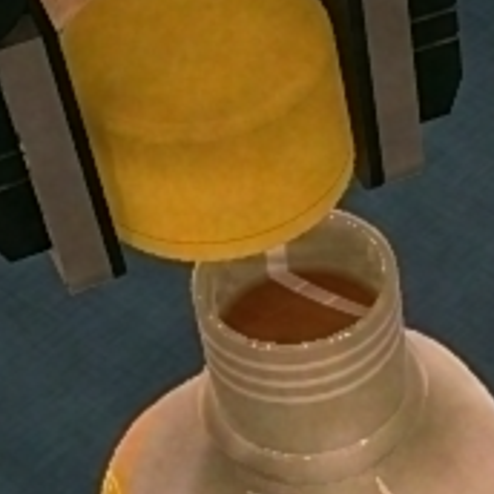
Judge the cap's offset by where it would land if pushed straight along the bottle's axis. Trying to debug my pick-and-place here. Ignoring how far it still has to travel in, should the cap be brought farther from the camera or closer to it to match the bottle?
Farther
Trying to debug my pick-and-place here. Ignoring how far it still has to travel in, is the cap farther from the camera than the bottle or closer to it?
Closer
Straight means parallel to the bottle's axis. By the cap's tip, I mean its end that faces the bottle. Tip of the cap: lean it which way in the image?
Left
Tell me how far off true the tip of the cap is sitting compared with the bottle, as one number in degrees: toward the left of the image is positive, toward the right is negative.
-1.8°
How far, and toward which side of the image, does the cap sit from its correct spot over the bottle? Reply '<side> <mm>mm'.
left 6.5mm
